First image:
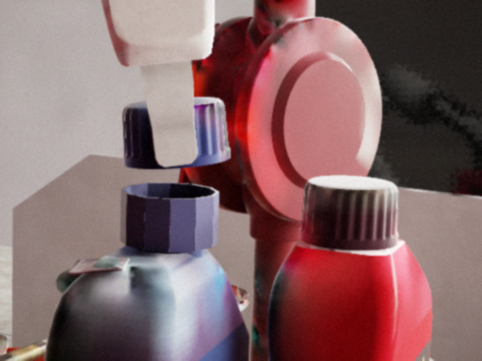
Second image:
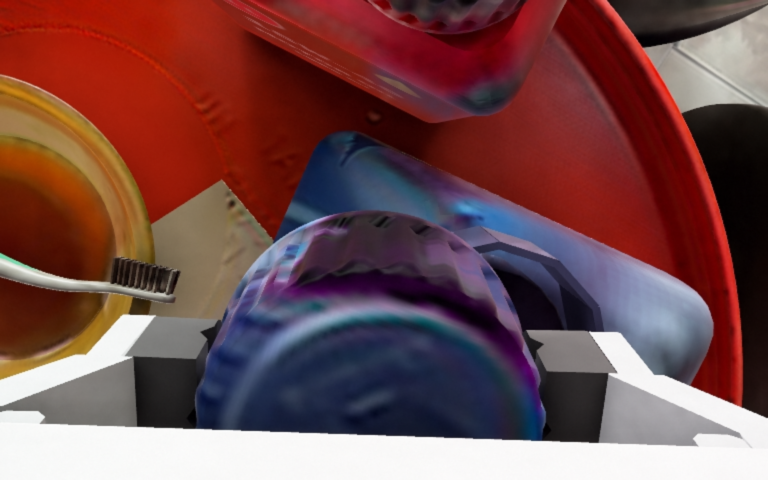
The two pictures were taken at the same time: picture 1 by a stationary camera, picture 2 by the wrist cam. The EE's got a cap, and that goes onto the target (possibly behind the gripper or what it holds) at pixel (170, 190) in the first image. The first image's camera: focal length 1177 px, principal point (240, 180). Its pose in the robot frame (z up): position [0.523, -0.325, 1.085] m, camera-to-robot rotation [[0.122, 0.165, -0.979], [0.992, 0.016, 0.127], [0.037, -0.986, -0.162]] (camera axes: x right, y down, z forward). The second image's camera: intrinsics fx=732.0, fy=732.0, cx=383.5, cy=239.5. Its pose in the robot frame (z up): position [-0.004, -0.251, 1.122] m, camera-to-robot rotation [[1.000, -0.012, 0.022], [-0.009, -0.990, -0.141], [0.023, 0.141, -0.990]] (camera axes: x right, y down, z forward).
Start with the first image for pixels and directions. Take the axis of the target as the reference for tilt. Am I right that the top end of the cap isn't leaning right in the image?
Yes
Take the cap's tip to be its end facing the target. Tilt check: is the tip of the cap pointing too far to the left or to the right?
right
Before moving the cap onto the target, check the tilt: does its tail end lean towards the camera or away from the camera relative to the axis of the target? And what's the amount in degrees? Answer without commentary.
0°
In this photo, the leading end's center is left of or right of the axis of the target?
Right
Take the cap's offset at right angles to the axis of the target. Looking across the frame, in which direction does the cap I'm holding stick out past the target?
To the right.
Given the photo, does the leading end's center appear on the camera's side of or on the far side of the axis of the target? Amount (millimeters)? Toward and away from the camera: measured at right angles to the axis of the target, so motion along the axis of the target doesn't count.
21.6 mm to the far side
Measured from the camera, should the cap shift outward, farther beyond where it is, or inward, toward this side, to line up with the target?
Inward
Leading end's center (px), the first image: (177, 160)
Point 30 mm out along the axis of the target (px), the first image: (172, 122)
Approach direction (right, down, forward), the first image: [-0.04, 0.99, 0.16]
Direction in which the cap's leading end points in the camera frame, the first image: [0.06, 0.98, 0.16]
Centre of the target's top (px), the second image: (491, 360)
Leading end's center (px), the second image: (371, 356)
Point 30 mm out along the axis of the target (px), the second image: (528, 427)
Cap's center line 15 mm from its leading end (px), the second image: (370, 397)
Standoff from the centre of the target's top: 10.2 mm
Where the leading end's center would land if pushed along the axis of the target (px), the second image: (370, 339)
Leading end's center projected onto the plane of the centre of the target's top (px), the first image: (176, 182)
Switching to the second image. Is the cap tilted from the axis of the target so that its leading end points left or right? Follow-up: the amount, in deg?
2° right
